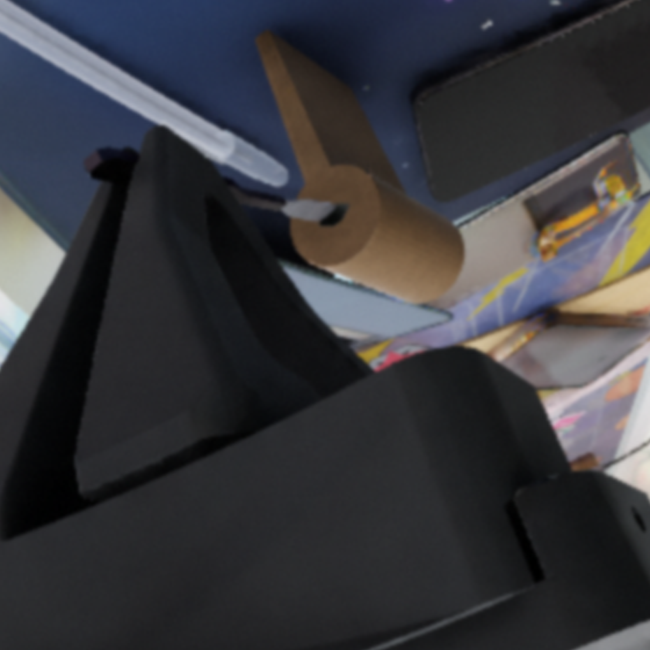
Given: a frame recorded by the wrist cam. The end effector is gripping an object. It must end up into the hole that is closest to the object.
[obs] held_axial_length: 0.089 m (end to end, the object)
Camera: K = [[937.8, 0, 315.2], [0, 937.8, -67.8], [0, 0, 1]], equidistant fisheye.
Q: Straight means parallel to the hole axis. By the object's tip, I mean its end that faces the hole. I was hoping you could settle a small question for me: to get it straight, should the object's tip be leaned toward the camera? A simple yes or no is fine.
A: Yes
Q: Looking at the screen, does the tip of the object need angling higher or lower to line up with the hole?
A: Lower
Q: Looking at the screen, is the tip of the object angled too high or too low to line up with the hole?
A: Too high
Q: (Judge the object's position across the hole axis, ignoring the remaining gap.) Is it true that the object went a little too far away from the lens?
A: No
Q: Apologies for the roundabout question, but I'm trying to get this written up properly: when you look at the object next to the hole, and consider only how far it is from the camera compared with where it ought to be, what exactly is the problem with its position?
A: It's too close to the camera
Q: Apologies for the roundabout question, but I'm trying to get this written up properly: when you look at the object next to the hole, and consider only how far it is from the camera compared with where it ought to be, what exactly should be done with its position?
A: Move it farther from the camera
